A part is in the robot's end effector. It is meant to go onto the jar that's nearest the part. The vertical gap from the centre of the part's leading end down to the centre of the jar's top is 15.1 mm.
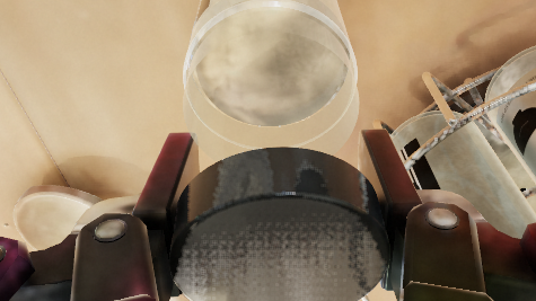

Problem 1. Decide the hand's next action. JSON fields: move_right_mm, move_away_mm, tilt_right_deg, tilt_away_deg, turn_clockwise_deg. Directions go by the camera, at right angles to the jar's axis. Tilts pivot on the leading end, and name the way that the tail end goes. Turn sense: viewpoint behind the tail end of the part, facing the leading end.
{"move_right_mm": -0.3, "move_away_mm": -18.4, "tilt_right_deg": 0, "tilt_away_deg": -4, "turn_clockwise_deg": 0}

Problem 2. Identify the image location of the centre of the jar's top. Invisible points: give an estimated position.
[271, 112]

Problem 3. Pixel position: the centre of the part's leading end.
[277, 220]

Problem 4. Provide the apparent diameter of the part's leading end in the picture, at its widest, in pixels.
204

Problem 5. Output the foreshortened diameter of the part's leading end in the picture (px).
130

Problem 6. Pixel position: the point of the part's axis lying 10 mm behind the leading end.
[280, 259]

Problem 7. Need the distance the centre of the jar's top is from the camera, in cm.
10.9 cm

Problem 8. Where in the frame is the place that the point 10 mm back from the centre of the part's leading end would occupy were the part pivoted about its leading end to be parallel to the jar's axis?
[279, 257]

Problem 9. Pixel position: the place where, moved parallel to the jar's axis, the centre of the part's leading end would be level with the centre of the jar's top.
[275, 174]

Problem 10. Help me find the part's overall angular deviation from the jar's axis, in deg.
4
